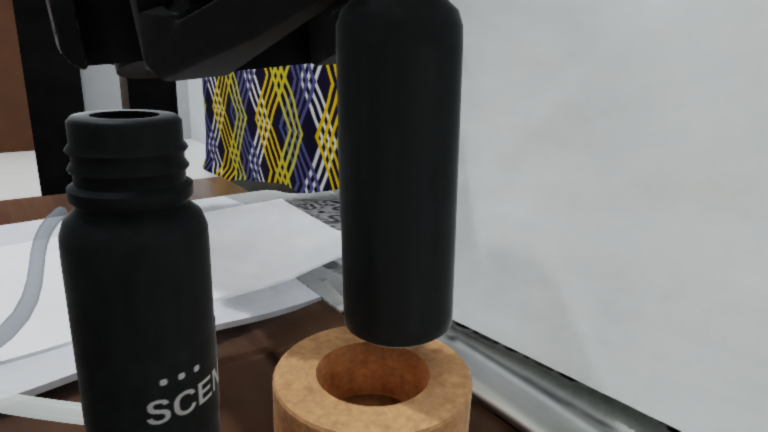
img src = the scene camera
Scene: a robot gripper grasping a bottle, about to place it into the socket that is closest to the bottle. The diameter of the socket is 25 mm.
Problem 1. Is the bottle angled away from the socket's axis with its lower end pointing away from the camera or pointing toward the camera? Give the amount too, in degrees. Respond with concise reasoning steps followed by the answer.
If it were straight, the bottle would be seen about 62° from end-on
It's seen about 61° from end-on
Its upper end leans 62 - 61 = 1° toward the camera, so its lower end points away from the camera
So: 1 degree away
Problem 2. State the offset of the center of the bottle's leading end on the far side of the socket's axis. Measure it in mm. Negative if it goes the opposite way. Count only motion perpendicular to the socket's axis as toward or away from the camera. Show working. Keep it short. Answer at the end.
Lower end at [397, 323], socket at [373, 370]
Gap along the axis ≈ 10.5 mm
Pushed straight in, it lands at [395, 365]
Its miss has a component of 6.3 px away from the camera
Scale that way ≈ 2.5 px/mm
Offset = 6.3 / 2.5 = 2.5 mm
So: 2.5
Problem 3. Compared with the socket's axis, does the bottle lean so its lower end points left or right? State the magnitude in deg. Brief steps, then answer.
Lower end at [397, 323]
50 mm back along its center line: [398, 90]
If it were straight, that would be at [408, 90]
The difference has a component of 10.1 px left
At about 5.22 px/mm, that's 10.1 / 5.22 = 1.9 mm
Its upper end leans asin(1.9 / 50) = 2° that way, so its lower end points right
So: 2 degrees right
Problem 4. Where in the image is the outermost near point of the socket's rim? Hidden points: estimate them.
[370, 406]
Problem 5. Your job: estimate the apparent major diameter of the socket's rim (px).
114
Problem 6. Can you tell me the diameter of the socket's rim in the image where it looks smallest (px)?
64
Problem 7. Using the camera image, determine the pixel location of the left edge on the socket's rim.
[316, 368]
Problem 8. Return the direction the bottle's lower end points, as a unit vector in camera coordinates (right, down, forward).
[0.00, 0.95, 0.31]
